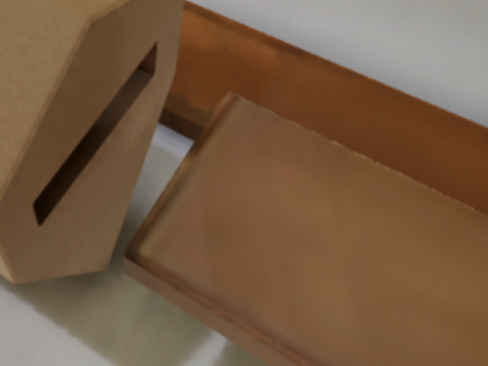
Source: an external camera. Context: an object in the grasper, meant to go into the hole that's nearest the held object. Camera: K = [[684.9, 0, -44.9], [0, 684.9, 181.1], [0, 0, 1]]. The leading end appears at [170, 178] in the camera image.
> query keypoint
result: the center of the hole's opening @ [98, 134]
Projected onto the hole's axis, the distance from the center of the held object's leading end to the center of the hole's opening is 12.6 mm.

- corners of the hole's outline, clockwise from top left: [157, 40], [154, 74], [39, 228], [32, 204]
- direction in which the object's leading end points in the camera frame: [-0.77, -0.49, 0.40]
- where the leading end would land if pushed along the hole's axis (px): [106, 142]
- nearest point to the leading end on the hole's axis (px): [166, 171]
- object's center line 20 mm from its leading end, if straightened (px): [287, 242]
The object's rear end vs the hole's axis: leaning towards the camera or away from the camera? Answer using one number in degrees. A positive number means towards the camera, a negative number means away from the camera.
-1
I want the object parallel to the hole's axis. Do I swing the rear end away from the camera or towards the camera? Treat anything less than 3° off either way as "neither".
neither
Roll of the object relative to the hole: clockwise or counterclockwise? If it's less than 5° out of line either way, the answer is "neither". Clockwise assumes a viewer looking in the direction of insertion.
neither
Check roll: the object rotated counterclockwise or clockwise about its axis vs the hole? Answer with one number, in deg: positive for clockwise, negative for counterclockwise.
0
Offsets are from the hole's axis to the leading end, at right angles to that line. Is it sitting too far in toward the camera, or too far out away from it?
Too far out away from it
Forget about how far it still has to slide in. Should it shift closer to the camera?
Yes
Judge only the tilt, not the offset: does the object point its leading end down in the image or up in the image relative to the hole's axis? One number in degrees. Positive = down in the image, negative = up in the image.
0
